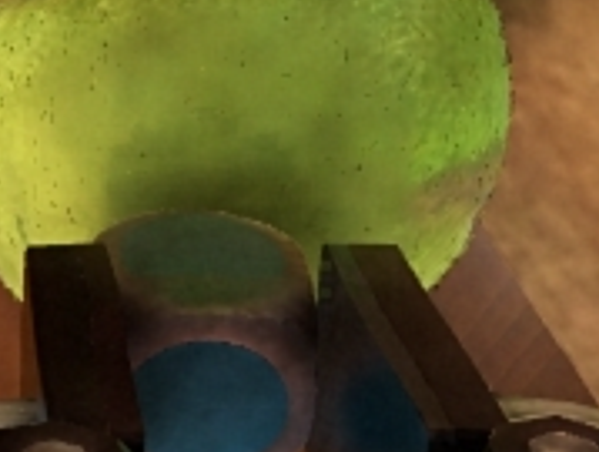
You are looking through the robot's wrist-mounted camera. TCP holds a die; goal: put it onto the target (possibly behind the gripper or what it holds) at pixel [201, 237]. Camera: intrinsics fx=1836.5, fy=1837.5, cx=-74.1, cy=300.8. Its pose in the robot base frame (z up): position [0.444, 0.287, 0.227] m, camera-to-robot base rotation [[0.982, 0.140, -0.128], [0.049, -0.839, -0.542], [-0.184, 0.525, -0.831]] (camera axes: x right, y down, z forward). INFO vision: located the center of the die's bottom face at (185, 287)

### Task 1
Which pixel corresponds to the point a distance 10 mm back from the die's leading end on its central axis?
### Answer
(199, 340)

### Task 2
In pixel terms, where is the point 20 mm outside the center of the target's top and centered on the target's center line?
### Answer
(188, 345)

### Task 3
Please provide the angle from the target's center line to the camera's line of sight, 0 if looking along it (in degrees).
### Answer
30.0

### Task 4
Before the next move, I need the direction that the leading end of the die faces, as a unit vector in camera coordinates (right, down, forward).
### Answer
[0.00, -0.50, 0.87]

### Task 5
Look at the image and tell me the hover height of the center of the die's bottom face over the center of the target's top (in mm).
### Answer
6.5

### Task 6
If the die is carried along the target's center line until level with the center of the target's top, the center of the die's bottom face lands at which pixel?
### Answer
(189, 254)

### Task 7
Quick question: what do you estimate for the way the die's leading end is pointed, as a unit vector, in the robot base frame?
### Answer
[-0.19, -0.05, -0.98]

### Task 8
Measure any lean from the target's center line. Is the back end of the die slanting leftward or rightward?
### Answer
It slants rightward.

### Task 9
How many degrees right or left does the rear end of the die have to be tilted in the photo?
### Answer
10.7° left.

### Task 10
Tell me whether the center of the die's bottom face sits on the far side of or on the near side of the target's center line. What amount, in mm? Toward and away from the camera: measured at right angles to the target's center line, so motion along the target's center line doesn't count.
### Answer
2.1 mm to the far side

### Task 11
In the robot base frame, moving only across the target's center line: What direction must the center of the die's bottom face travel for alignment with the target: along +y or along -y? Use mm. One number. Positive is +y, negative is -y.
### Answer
2.1

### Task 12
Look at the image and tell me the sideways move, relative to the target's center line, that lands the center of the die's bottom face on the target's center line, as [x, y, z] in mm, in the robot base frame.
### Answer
[0.9, 2.1, 0.0]

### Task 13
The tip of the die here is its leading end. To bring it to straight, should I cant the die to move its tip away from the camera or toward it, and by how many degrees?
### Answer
Tip toward the camera, 2.7°

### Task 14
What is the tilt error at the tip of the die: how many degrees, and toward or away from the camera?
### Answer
2.7° away from the camera
